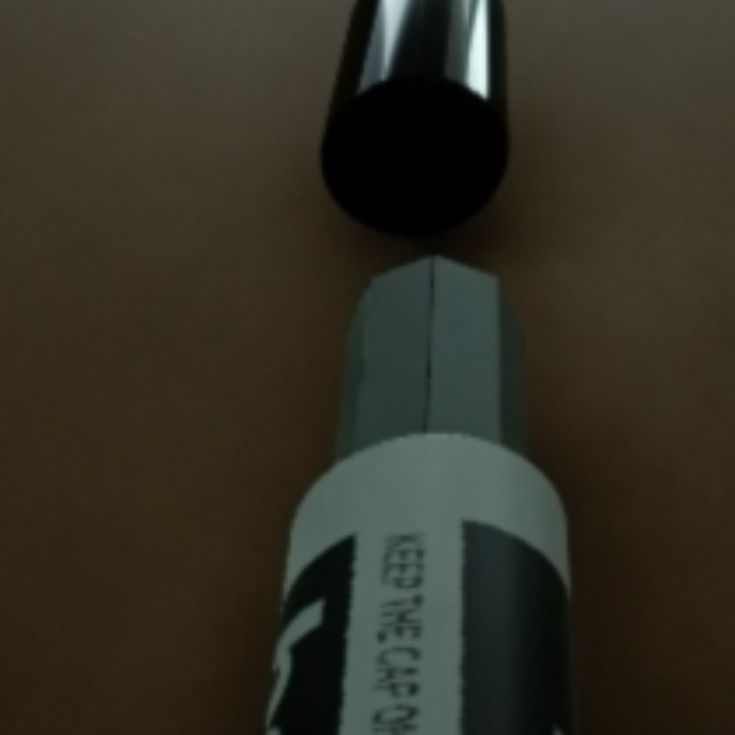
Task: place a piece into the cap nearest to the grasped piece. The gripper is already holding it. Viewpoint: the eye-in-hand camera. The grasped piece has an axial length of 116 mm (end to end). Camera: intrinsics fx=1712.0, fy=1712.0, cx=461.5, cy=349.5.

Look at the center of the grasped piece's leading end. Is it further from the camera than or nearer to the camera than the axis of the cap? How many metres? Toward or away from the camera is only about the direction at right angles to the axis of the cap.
nearer, 0.0020 m

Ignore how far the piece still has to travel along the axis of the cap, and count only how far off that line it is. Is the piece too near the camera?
Yes

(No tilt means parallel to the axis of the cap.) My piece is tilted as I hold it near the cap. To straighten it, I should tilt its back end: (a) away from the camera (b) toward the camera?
a

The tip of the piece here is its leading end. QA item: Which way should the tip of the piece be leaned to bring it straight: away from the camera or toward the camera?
The tip should be leaned 5° toward the camera.

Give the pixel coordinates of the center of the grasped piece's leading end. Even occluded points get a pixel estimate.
(435, 329)

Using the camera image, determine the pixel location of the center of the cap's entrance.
(413, 160)

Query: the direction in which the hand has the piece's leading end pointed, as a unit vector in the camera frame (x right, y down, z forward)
[0.01, -0.57, 0.82]

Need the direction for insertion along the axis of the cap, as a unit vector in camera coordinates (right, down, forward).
[0.04, -0.64, 0.77]

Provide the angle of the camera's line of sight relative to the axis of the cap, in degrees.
33°

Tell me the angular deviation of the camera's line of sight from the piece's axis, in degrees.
34°

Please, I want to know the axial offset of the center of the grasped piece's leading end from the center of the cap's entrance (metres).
0.0266 m

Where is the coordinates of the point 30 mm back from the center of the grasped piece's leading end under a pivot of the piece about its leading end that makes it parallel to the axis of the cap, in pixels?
(414, 620)

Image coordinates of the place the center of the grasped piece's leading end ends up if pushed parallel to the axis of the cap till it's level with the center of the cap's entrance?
(449, 144)

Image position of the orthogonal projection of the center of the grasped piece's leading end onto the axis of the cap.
(394, 346)
